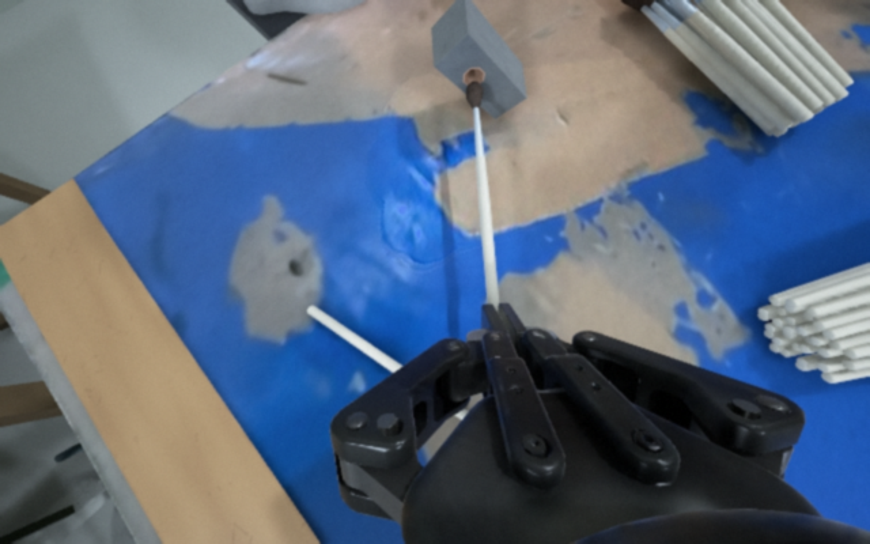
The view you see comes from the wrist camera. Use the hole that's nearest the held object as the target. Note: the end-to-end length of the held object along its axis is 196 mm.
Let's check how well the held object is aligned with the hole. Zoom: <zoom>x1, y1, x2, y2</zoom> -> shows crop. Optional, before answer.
<zoom>420, 20, 560, 160</zoom>
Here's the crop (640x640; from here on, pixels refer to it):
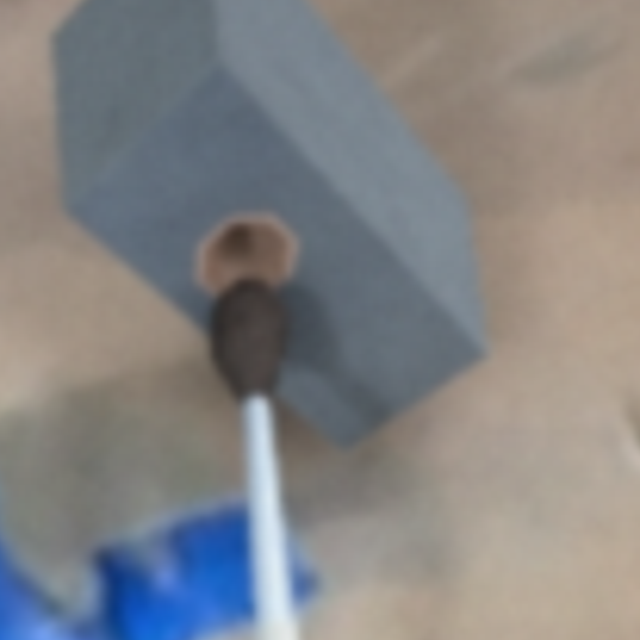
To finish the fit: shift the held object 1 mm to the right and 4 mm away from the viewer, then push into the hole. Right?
Not yet. That move goes the wrong way. Shift the held object 1 mm to the right and 4 mm toward the viewer. Then slide it straight in.
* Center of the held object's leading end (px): (245, 294)
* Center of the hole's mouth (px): (245, 260)
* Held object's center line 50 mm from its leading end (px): (271, 582)
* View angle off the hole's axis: 44°
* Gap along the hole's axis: 2 mm
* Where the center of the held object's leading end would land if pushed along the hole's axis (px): (244, 280)
